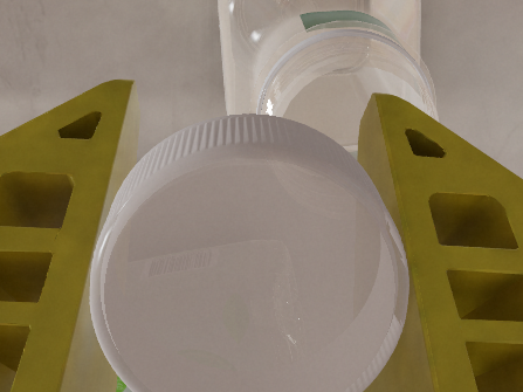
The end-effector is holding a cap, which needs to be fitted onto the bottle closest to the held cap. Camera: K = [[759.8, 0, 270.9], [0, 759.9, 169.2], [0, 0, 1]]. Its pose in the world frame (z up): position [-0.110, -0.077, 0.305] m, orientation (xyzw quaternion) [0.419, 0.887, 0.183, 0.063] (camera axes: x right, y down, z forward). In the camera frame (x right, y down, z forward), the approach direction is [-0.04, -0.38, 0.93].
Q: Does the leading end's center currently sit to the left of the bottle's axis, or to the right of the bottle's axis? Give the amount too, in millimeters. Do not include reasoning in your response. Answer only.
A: left, 22 mm
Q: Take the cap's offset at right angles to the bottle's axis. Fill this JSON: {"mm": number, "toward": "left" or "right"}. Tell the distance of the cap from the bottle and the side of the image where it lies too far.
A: {"mm": 22, "toward": "left"}
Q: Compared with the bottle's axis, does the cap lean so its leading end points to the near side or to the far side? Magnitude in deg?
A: far side, 5°
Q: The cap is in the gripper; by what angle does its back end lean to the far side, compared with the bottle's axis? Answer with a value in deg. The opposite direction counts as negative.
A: -5
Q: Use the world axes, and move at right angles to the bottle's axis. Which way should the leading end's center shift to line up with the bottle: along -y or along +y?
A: +y
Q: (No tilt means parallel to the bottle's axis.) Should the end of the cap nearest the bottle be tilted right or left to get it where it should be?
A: right
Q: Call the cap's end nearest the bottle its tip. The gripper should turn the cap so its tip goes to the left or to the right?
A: So the tip goes to the right.
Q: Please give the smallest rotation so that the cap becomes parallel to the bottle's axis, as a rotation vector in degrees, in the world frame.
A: [-3, 5, 0]
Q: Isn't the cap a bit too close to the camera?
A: Yes
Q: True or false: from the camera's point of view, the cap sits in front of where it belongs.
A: True
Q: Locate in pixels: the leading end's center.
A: (248, 252)
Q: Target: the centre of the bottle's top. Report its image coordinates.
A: (354, 143)
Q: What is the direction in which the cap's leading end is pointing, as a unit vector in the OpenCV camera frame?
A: [-0.05, -0.28, 0.96]
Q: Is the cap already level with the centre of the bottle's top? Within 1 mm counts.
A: no
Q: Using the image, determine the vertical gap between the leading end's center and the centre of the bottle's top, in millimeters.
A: 52 mm
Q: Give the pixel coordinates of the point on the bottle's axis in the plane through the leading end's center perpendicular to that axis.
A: (406, 266)
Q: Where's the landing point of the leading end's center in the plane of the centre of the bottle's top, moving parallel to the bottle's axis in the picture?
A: (245, 132)
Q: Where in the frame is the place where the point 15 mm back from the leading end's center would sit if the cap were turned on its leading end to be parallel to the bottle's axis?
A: (250, 311)
